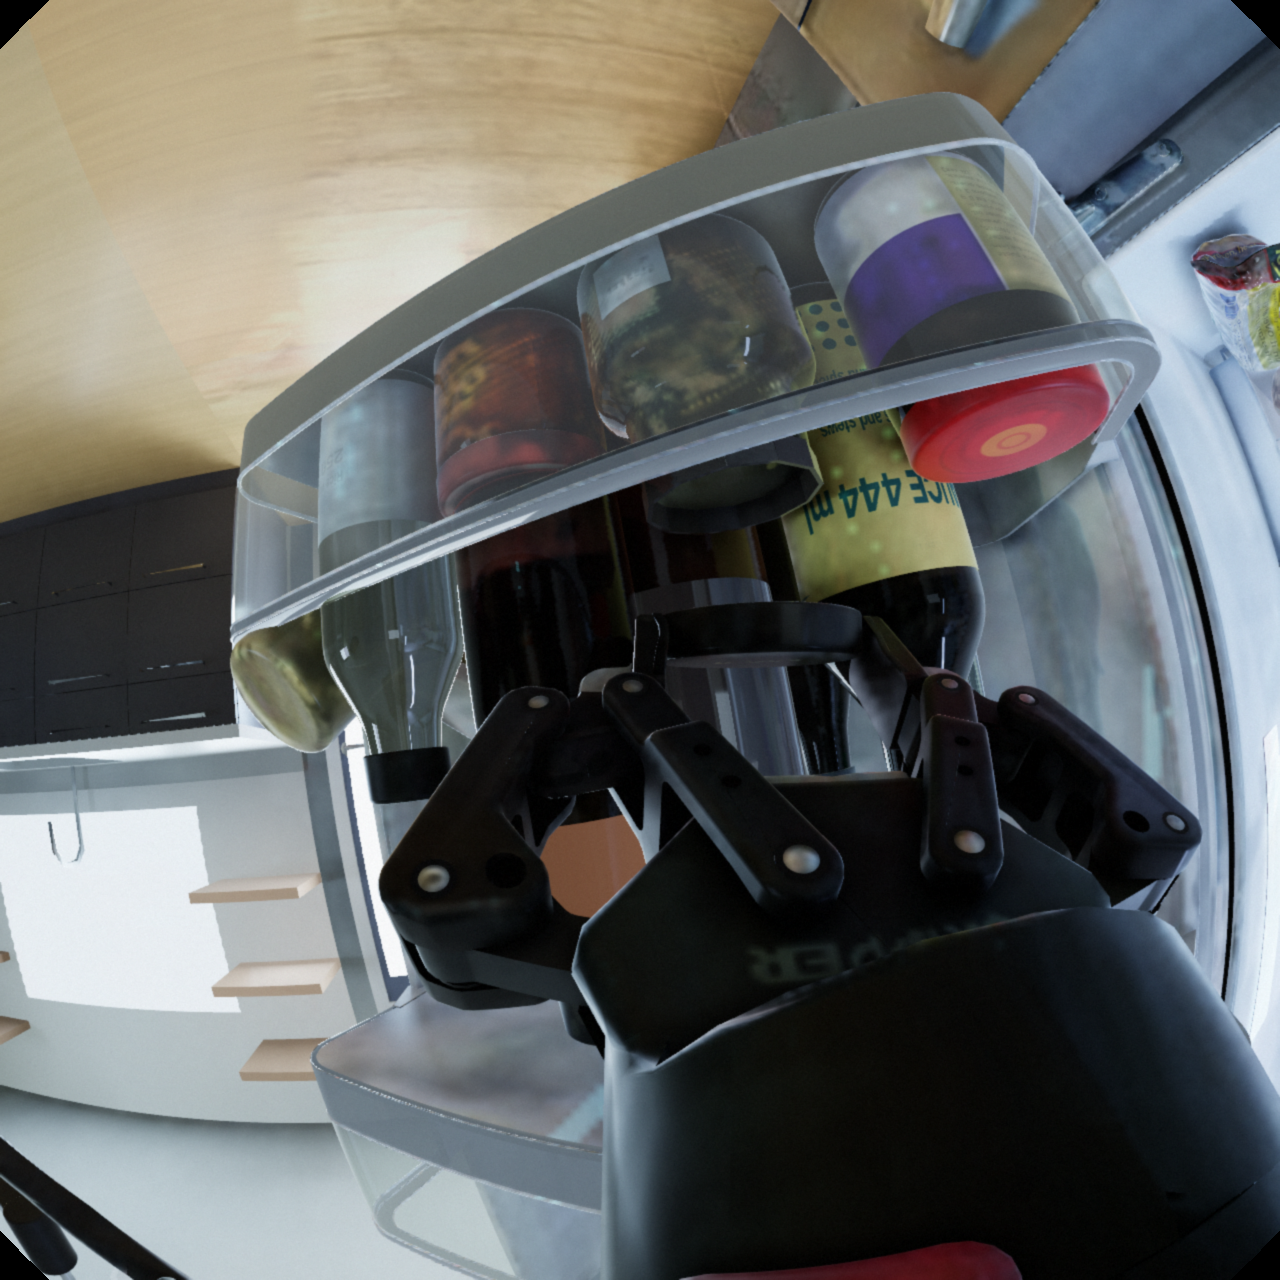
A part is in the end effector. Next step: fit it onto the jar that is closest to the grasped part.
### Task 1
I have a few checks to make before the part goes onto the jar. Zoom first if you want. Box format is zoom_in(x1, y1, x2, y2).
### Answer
zoom_in(560, 350, 890, 680)
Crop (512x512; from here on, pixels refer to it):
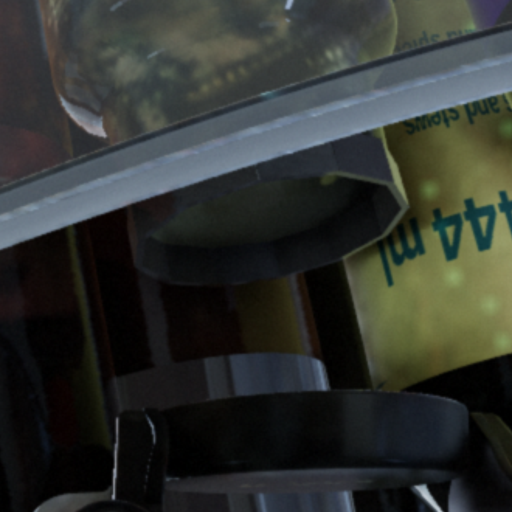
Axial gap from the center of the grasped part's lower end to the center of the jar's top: 34 mm

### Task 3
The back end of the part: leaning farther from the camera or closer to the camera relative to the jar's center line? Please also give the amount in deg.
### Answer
1 degree farther
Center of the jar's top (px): (271, 237)
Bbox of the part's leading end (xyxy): [147, 389, 467, 437]
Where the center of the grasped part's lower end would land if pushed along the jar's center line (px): (271, 247)
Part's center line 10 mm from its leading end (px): (309, 472)
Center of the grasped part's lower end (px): (307, 417)
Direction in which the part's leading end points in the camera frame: [-0.01, -0.99, 0.11]

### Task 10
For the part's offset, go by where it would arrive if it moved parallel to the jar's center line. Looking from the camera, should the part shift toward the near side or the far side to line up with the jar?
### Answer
Near side

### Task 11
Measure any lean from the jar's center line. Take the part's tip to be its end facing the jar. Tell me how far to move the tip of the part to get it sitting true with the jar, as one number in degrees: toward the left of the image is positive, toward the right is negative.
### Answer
9°

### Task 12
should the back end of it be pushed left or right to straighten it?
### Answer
right
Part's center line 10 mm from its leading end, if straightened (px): (317, 471)
